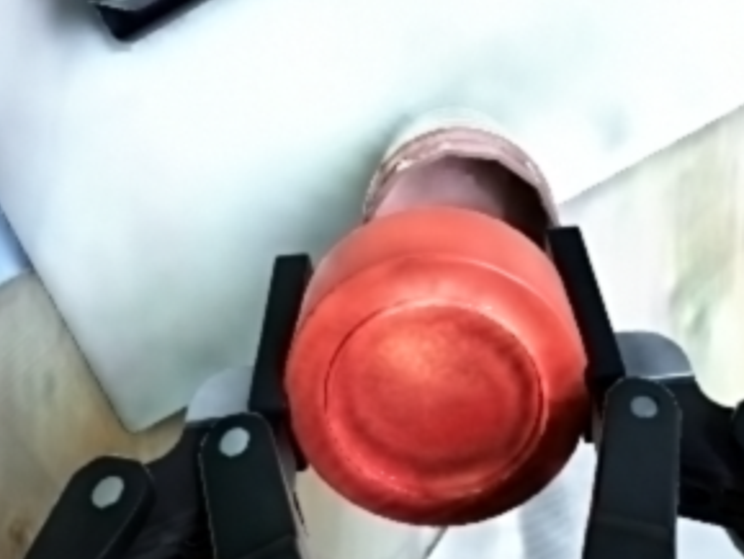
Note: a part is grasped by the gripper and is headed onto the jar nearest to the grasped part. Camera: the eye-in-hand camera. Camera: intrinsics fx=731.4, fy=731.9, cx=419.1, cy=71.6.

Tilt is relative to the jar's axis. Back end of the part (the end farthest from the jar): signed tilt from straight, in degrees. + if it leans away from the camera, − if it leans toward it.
10°
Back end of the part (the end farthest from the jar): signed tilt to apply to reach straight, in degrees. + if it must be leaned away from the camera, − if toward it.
-10°
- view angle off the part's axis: 31°
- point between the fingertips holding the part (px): (431, 260)
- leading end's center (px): (436, 336)
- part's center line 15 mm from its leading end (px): (436, 381)
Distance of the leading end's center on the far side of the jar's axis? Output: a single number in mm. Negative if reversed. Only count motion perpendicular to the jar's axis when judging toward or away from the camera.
9.2
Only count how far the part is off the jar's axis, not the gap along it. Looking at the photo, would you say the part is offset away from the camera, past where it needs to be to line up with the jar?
Yes
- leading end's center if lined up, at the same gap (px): (468, 288)
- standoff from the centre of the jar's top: 29.0 mm
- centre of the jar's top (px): (463, 249)
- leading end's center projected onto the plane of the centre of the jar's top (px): (436, 289)
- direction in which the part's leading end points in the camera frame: [0.02, -0.19, 0.98]
